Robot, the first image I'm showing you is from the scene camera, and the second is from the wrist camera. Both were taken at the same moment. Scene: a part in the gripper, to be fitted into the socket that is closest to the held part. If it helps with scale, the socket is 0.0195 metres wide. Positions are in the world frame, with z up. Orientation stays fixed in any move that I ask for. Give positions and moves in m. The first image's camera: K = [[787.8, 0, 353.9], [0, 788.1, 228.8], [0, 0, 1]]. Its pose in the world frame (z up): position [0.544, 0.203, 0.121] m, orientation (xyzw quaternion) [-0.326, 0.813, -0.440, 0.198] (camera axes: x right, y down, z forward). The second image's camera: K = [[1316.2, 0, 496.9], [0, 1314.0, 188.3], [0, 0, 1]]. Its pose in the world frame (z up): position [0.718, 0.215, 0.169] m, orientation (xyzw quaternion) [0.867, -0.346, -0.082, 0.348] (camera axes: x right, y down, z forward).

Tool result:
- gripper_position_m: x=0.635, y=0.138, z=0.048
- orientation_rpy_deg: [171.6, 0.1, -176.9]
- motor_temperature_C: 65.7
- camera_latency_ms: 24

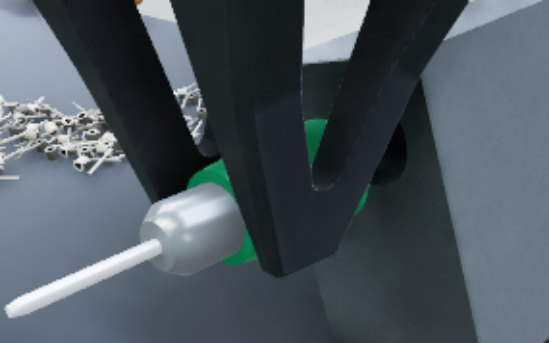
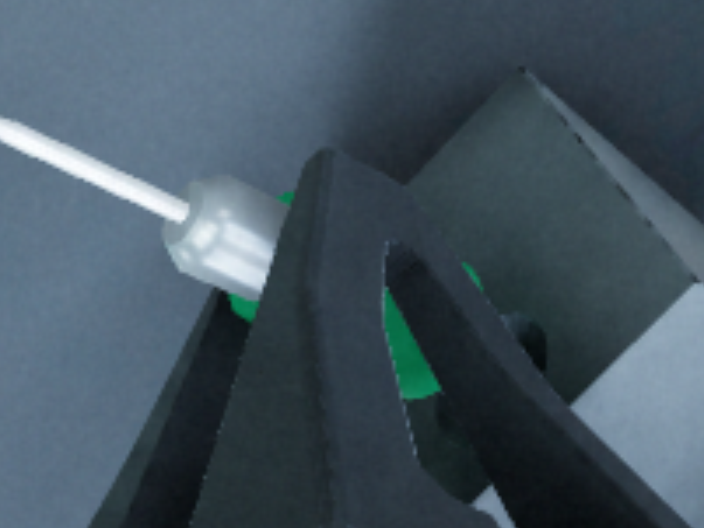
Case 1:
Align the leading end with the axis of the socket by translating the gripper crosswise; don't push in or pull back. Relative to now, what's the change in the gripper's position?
x=0.000, y=0.000, z=0.003
